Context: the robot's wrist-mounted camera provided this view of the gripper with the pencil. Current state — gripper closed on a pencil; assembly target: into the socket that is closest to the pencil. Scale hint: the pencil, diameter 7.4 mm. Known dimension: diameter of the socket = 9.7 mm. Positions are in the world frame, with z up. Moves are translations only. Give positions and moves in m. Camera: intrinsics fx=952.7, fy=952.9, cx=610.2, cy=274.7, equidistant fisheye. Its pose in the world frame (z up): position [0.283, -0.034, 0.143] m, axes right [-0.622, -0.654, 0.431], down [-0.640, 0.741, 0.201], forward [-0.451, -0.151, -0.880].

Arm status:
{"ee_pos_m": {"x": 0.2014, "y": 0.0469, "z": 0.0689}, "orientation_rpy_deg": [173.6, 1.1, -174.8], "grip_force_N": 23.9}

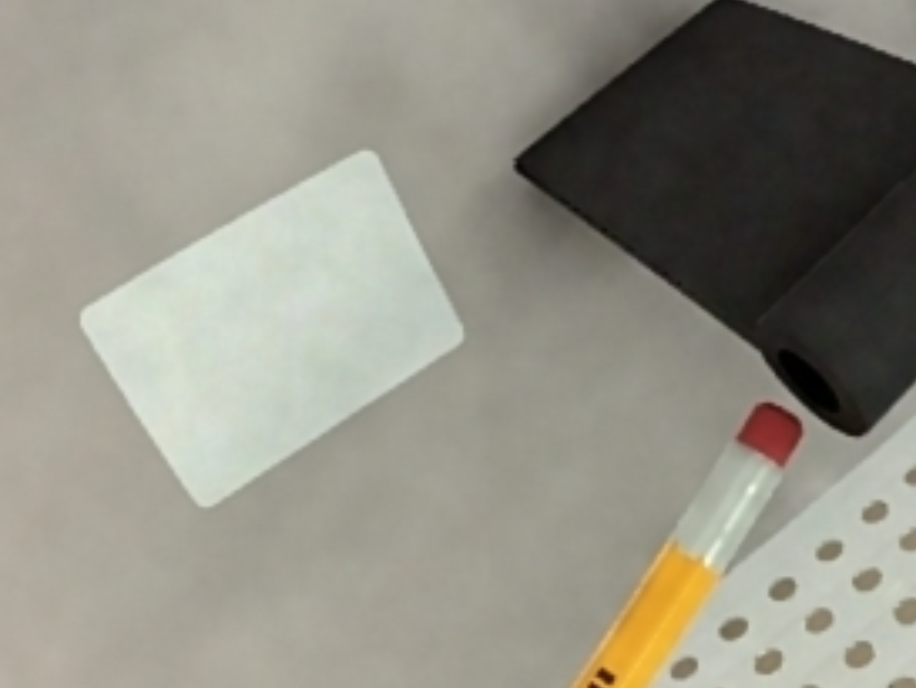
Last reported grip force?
23.9 N
